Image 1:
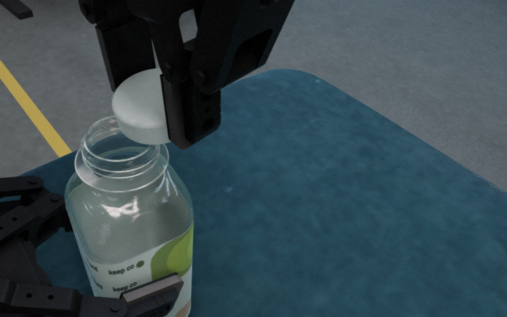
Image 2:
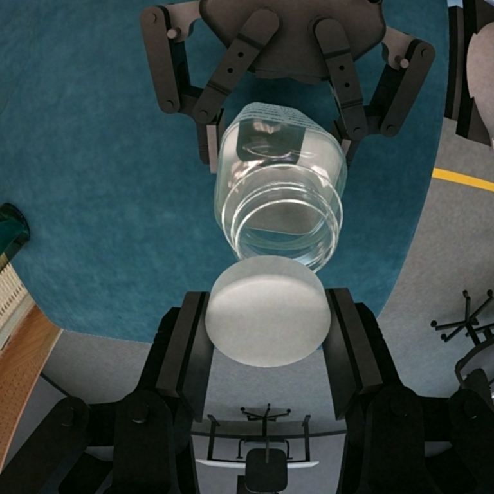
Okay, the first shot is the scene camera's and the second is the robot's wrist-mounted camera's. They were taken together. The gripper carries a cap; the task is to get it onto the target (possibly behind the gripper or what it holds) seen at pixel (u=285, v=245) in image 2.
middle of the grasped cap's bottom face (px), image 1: [159, 113]
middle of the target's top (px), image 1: [119, 136]
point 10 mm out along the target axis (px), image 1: [117, 119]
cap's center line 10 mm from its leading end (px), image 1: [155, 97]
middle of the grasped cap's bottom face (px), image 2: [267, 306]
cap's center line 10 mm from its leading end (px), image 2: [268, 326]
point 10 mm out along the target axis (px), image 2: [288, 266]
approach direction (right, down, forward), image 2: [0.05, -0.59, 0.80]
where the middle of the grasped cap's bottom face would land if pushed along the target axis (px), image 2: [267, 287]
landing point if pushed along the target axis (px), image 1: [160, 127]
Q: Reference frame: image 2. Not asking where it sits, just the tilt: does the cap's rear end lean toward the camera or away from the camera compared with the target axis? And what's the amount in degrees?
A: toward, 11°
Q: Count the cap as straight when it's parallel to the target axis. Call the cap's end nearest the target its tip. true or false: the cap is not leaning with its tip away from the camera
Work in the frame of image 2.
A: false
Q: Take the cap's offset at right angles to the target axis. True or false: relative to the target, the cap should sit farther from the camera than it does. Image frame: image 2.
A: False
